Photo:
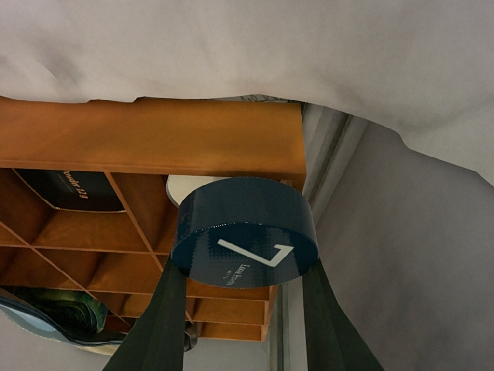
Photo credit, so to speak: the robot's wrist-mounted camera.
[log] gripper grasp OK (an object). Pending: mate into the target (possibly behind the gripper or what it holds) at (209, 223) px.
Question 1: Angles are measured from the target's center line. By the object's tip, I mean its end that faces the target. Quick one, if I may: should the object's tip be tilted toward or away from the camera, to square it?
Toward
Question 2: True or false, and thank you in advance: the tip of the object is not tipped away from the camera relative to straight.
False
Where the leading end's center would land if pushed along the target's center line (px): x=246, y=197
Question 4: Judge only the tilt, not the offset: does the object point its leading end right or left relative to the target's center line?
Left
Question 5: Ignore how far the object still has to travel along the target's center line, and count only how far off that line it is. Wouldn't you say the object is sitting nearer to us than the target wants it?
Yes
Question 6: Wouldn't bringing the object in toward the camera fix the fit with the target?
No
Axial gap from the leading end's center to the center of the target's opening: 13 mm
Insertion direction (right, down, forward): [0.06, -0.78, 0.63]
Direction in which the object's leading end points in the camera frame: [-0.02, -0.77, 0.64]
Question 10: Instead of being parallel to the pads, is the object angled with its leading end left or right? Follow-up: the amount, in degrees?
Left, 1 degree
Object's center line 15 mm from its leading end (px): x=245, y=251
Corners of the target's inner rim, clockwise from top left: x=108, y=170, x=294, y=179, x=278, y=259, x=153, y=252
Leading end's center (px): x=244, y=220
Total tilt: 5 degrees
